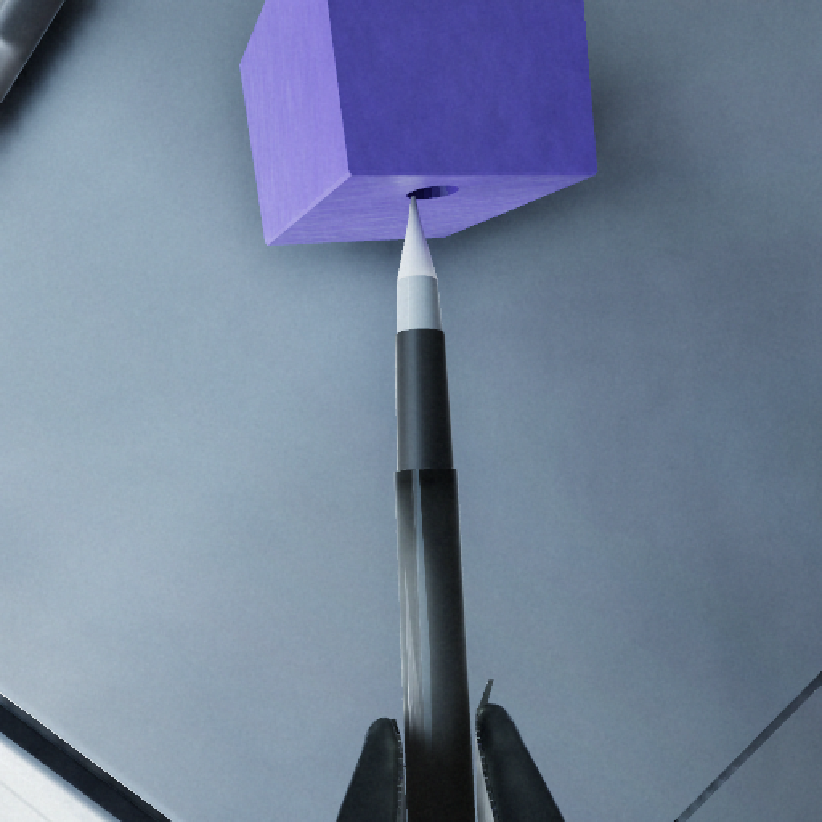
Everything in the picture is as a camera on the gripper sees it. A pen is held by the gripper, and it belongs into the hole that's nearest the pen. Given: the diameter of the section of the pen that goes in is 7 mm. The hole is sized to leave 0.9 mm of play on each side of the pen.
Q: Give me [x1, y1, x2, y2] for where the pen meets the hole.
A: [290, 180, 530, 420]
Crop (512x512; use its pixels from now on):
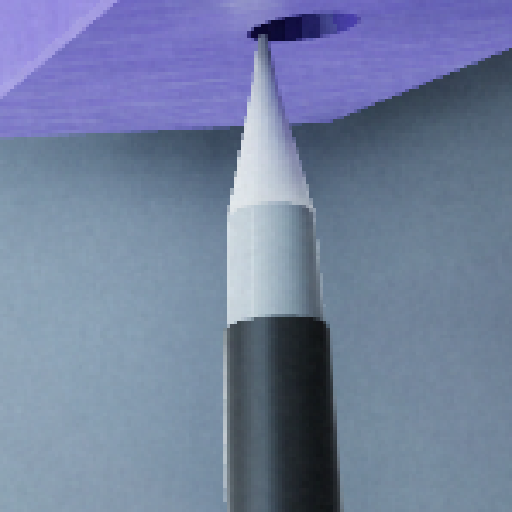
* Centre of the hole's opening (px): [303, 27]
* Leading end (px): [263, 37]
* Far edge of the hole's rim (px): [304, 39]
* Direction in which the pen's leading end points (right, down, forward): [-0.04, -0.99, 0.16]
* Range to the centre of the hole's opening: 11.1 cm
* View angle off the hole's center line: 78 degrees
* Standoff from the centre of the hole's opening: 0.3 mm
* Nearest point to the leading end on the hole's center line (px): [304, 31]
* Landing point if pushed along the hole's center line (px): [262, 33]
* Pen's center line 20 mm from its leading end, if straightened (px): [292, 290]
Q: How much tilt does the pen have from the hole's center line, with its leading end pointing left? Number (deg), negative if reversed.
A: -4
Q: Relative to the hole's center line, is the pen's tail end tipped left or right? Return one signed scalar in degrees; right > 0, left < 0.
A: -4
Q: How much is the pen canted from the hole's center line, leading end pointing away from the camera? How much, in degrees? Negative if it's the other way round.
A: +16
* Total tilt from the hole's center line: 16 degrees
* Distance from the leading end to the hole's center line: 3.3 mm
